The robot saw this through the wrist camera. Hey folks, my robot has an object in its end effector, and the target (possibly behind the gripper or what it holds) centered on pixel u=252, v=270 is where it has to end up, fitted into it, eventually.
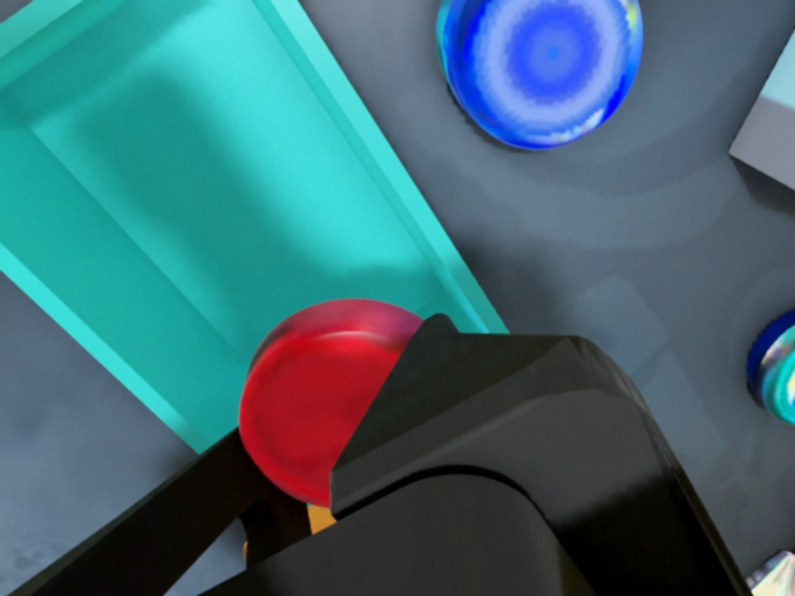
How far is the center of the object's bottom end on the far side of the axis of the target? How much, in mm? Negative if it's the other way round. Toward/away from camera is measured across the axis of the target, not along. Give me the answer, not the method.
11

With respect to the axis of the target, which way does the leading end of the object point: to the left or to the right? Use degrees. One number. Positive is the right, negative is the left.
7
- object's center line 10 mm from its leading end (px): (354, 428)
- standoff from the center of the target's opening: 29 mm
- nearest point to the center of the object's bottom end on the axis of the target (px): (255, 347)
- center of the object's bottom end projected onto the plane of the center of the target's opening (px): (337, 313)
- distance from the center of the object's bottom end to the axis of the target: 18 mm
